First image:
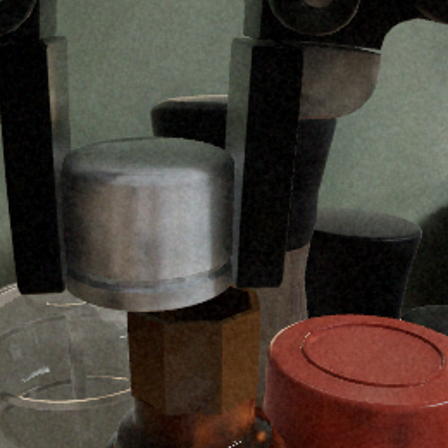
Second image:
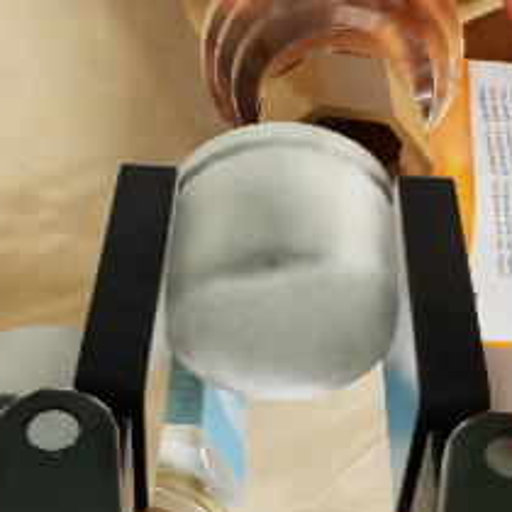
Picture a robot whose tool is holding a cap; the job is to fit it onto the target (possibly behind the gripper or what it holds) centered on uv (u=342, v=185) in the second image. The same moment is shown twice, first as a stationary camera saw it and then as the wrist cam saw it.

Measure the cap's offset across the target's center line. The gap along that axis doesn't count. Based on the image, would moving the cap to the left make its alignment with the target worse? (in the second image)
Yes
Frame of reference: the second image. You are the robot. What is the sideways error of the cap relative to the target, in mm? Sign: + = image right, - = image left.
-7.9 mm
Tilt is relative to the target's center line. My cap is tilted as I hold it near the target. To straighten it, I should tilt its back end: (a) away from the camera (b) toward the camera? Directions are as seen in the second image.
b
